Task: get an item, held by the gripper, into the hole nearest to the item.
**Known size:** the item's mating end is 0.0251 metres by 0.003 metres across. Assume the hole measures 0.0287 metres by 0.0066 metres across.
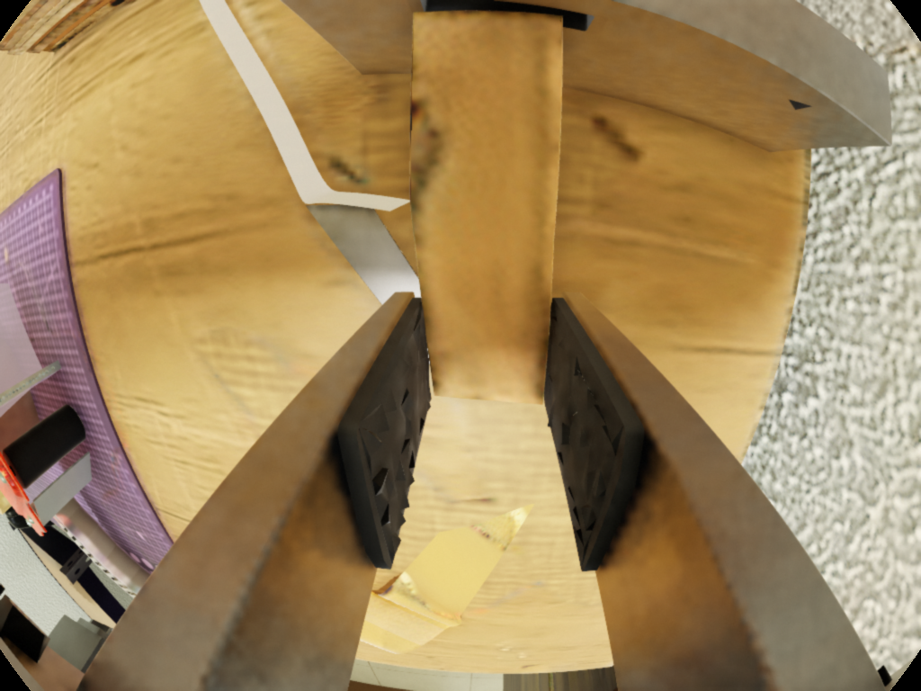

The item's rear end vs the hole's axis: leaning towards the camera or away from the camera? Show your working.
If it were straight, the item would be seen about 60° from end-on
It's seen about 67° from end-on
Its rear end leans 67 - 60 = 7° away from the camera, so its leading end points towards the camera
Final answer: Away
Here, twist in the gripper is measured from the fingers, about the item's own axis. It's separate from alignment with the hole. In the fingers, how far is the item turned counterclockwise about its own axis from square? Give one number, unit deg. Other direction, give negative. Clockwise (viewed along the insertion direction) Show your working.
Across its leading end, its midline runs from (414, 14) to (561, 15)
Square in the fingers, that would run from (414, 14) to (561, 15)
So it's rolled about 0°
Final answer: 0
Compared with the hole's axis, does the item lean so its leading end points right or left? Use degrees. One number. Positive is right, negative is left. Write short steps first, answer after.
Leading end at (487, 11)
50 mm back along its center line: (487, 285)
If it were straight, that would be at (459, 293)
The difference has a component of 27.8 px right
At about 5.69 px/mm, that's 27.8 / 5.69 = 4.9 mm
Its rear end leans asin(4.9 / 50) = 6° that way, so its leading end points left
Final answer: -6
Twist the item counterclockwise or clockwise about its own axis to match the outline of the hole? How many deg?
1° counterclockwise
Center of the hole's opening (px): (506, 10)
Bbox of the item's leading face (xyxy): [412, 11, 562, 18]
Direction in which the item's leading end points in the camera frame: [-0.01, -0.89, -0.47]
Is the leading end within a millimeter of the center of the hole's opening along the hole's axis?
Yes
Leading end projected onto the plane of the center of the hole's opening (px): (488, 7)
